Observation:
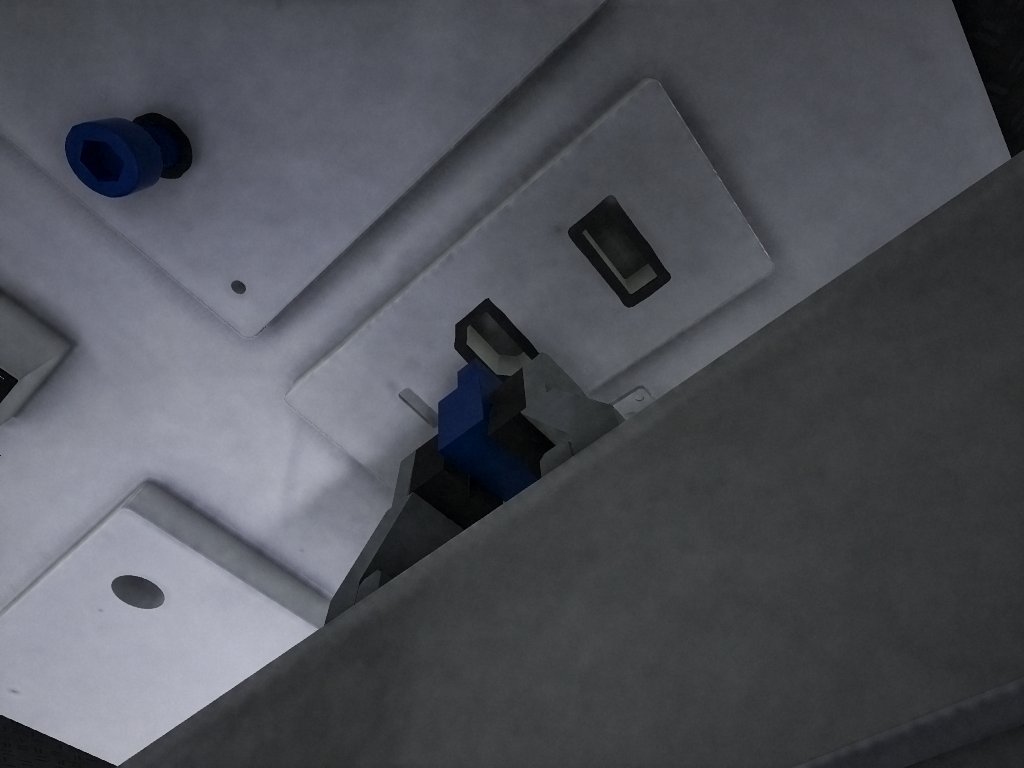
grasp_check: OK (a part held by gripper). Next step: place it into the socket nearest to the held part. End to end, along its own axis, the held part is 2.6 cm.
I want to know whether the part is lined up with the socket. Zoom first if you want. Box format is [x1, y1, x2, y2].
[350, 240, 610, 500]
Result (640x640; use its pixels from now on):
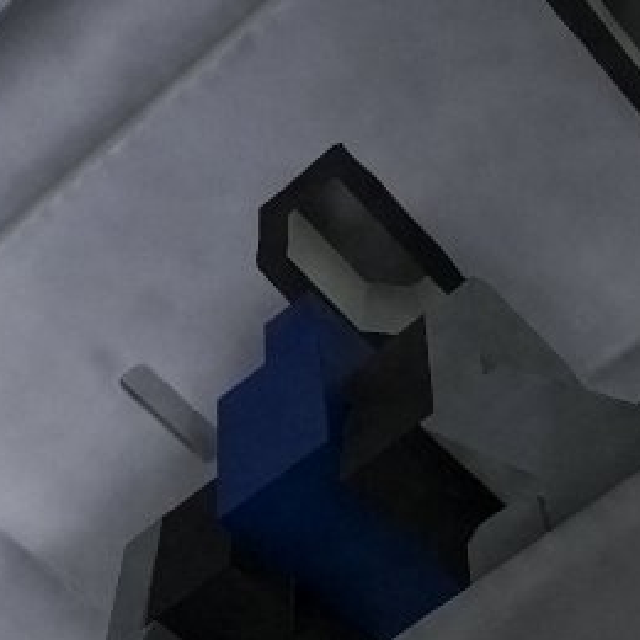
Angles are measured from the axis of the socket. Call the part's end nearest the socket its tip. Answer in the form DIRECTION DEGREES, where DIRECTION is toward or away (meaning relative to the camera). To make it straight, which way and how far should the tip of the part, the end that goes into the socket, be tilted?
away 3
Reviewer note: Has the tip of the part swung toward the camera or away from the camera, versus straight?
The tip has swung 3° toward the camera.
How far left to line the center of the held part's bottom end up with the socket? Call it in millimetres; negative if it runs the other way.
-1.1
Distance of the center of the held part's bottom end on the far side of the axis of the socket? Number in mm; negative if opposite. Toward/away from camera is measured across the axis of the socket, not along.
6.1
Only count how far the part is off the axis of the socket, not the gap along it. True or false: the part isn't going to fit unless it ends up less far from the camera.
True
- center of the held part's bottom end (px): [336, 364]
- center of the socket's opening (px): [360, 271]
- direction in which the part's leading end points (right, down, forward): [-0.11, -0.58, 0.81]
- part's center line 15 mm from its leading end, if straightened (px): [324, 454]
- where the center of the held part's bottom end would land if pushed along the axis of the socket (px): [342, 322]
